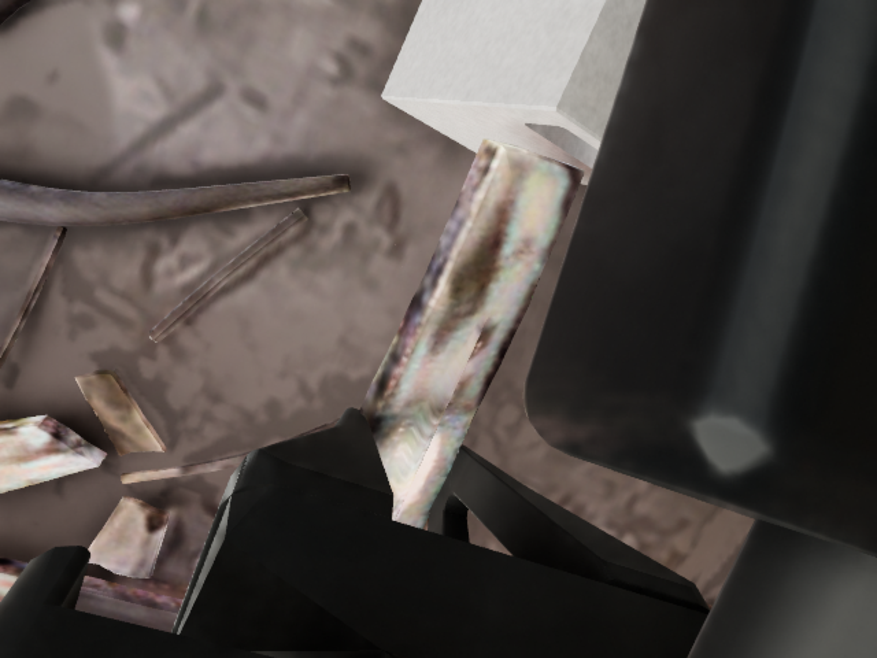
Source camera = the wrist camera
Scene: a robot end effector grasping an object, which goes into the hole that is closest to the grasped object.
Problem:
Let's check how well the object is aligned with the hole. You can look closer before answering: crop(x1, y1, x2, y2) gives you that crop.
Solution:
crop(270, 50, 760, 540)
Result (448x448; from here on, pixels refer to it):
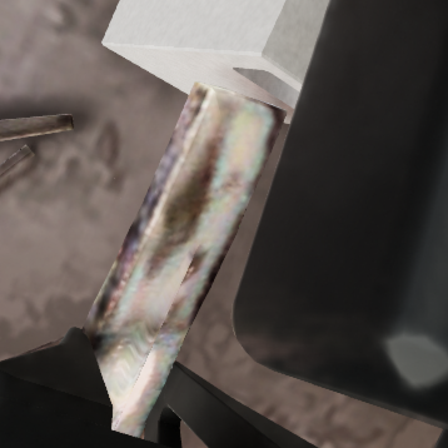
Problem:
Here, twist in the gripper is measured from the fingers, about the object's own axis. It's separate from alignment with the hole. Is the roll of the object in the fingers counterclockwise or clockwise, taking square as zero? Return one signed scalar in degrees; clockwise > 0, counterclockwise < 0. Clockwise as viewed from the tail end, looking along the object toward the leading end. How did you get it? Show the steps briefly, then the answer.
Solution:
Across its leading end, its midline runs from [207, 76] to [279, 107]
Square in the fingers, that would run from [201, 74] to [287, 110]
So it's rolled about 21° clockwise
Answer: 21
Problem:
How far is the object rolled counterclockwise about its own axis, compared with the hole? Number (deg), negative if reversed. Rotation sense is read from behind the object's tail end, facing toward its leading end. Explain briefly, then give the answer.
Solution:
Across its leading end, its midline runs from [207, 76] to [279, 107]
Matched to the hole, that would run from [206, 76] to [280, 107]
So it's rolled about 1° clockwise
Answer: -1
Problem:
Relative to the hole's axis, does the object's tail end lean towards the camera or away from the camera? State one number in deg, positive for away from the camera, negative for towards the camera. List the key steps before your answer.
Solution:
If it were straight, the object would be seen about 80° from end-on
It's seen about 91° from end-on
Its tail end leans 91 - 80 = 11° away from the camera, so its leading end points towards the camera
Answer: 11
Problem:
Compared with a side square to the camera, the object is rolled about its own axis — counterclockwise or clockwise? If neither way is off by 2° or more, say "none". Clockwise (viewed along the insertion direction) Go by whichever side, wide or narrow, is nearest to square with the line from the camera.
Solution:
clockwise
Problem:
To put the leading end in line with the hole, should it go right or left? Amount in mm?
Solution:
right, 9.5 mm
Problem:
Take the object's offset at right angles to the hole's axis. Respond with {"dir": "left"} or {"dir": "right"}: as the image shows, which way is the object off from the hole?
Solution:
{"dir": "left"}
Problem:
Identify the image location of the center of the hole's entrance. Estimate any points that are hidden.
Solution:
[290, 97]
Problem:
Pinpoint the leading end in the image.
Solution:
[244, 92]
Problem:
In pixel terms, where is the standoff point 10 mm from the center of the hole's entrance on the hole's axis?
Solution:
[270, 139]
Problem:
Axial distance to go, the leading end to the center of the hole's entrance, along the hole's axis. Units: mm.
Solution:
3.0 mm
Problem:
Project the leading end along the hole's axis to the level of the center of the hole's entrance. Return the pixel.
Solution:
[250, 79]
